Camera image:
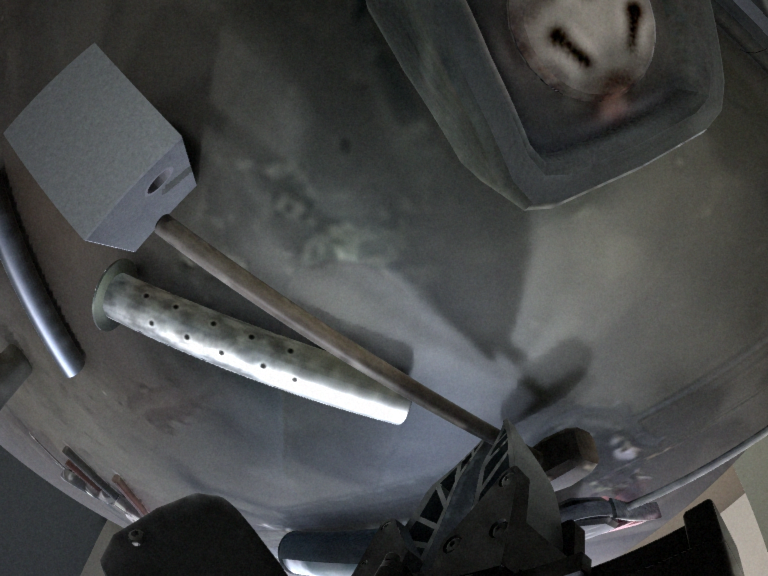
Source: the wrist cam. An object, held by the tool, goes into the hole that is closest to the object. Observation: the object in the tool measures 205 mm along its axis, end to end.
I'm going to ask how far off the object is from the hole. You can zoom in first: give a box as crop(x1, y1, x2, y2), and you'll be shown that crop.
crop(120, 150, 260, 290)
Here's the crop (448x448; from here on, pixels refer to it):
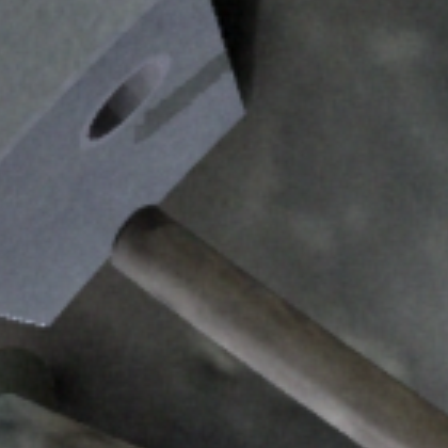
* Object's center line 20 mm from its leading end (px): (286, 342)
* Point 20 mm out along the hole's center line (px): (267, 247)
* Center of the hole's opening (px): (125, 101)
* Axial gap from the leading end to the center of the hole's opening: 7.4 mm
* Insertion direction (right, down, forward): [-0.66, -0.67, -0.33]
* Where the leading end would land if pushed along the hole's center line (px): (80, 180)
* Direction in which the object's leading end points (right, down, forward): [-0.79, -0.54, -0.28]

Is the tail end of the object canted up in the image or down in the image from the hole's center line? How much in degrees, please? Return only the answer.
9 degrees up

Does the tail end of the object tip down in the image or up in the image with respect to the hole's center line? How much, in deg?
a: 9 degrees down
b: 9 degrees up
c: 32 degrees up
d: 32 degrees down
b

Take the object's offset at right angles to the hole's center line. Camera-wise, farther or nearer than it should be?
Farther

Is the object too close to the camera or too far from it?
Too far
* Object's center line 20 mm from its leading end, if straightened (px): (267, 370)

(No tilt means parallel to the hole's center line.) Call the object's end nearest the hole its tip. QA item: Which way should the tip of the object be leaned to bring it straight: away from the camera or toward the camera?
The tip should be leaned 5° toward the camera.

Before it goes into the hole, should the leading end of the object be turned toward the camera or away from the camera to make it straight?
toward
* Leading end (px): (128, 231)
